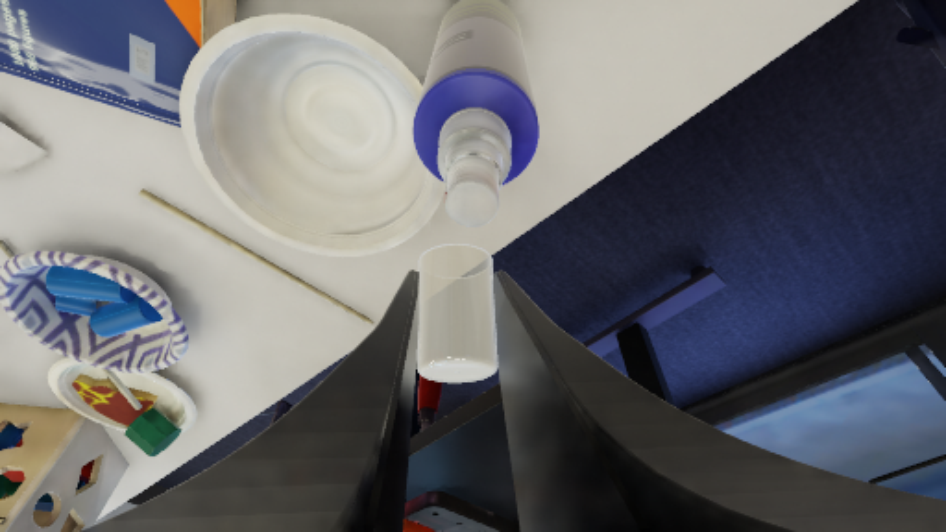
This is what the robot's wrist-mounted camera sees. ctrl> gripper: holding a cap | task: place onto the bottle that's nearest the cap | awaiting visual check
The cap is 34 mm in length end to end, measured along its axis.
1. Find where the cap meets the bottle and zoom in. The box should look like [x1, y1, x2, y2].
[290, 180, 590, 480]
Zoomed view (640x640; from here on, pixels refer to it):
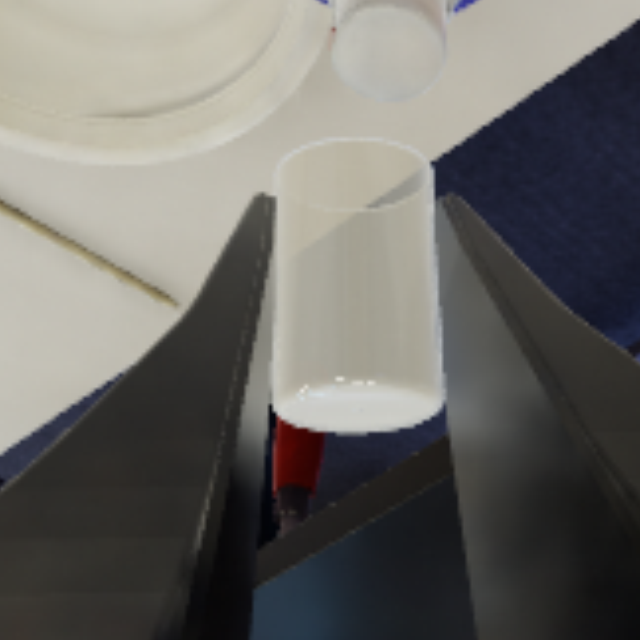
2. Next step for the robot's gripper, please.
Tilt the cap's tail end 4° left and 22° toward the camera, pivoting on its leading end. Move the cap 4.1 mm right and 8.4 mm toward the camera. Then slide it straight on.
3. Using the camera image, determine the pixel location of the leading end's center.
[353, 176]
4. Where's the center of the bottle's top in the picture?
[389, 58]
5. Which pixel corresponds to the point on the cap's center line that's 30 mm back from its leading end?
[357, 382]
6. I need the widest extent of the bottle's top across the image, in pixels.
115 px
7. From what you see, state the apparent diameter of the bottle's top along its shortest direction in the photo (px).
97 px
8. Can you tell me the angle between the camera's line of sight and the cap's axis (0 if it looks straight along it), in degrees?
62°
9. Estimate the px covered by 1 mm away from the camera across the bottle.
5.6
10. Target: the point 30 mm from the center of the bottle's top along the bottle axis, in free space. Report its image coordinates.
[384, 187]
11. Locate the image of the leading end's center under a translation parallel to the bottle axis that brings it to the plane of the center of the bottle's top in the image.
[359, 102]
